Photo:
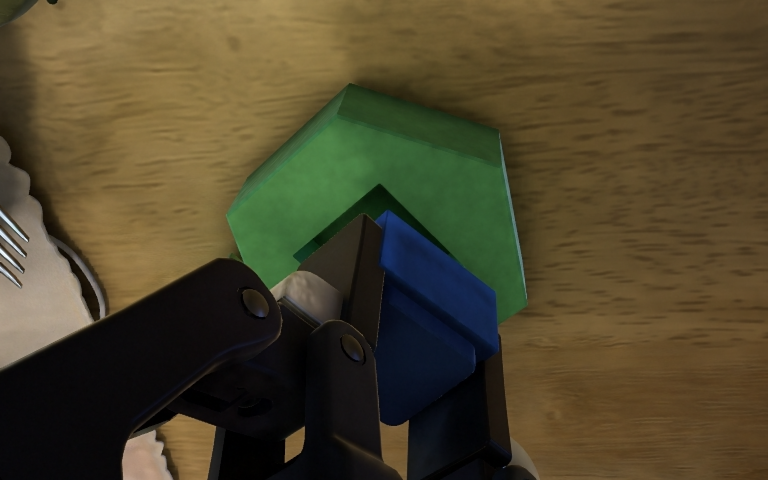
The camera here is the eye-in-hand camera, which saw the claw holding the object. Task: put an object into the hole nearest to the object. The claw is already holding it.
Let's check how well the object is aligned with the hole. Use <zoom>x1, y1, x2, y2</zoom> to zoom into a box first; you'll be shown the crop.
<zoom>230, 0, 700, 470</zoom>
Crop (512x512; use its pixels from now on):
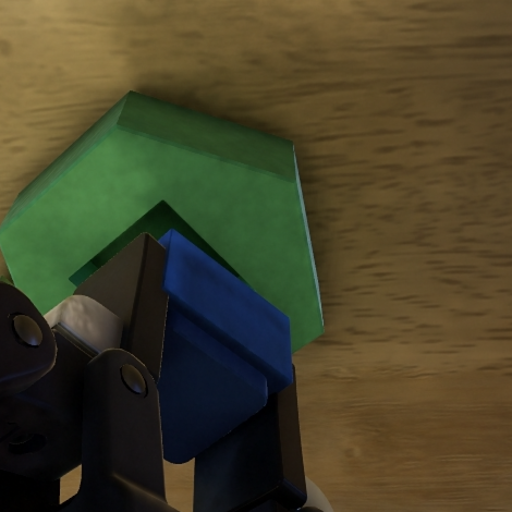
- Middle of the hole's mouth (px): (161, 285)
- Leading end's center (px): (180, 318)
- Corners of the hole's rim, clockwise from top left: (67, 278), (162, 199), (257, 292), (160, 362)
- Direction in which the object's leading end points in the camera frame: [0.08, -0.57, 0.82]
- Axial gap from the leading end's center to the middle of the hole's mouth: 0.030 m
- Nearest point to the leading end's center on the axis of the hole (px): (147, 357)
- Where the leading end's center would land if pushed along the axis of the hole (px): (190, 249)
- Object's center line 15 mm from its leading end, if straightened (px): (174, 362)
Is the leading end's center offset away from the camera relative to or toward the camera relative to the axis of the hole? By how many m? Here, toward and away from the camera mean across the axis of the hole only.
0.011 m toward
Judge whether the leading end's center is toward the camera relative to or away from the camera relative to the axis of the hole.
Toward
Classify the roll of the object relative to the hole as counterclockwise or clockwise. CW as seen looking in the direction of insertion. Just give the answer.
Counterclockwise
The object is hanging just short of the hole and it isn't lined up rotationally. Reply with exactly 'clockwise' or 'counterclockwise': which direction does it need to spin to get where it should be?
clockwise
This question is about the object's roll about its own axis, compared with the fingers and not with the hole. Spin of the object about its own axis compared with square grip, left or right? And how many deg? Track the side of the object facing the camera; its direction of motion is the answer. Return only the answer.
5° left
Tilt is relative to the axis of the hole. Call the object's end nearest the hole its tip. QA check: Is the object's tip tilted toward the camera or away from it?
The tip is tilted 5° toward the camera.
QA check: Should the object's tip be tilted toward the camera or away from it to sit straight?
The tip should be tilted 5° away from the camera.
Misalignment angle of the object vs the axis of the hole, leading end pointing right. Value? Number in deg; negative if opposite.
-1
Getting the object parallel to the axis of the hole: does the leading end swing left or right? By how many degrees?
1° right
